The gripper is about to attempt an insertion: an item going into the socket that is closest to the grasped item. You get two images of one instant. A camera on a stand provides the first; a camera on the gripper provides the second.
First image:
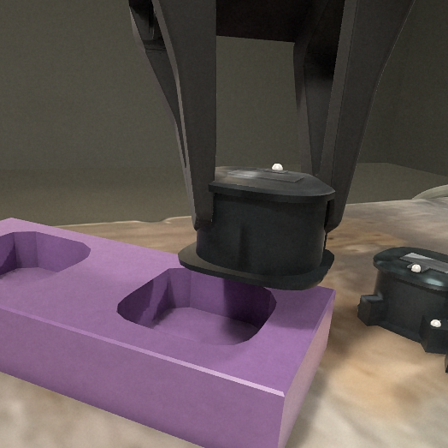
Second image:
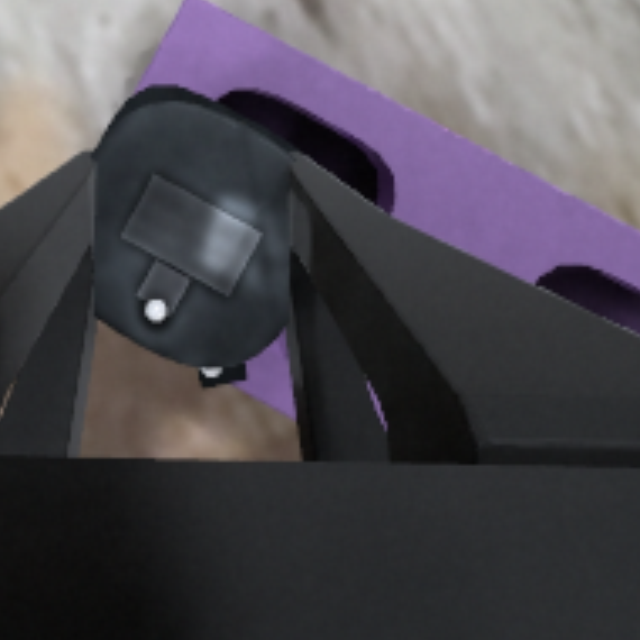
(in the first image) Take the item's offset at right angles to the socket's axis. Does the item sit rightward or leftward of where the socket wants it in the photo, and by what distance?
Rightward, 14 mm
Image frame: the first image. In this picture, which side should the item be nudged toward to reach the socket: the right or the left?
It should be nudged toward the left.
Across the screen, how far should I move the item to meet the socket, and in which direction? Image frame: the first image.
14 mm to the left
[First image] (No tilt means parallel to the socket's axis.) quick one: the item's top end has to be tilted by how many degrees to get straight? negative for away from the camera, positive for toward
+2°
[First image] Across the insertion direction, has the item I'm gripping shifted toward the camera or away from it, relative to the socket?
It has shifted away from the camera.
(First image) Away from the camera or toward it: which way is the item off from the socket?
away
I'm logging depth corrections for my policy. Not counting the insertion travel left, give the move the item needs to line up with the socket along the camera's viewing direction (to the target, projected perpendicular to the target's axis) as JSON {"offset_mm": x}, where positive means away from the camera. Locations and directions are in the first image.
{"offset_mm": -1}
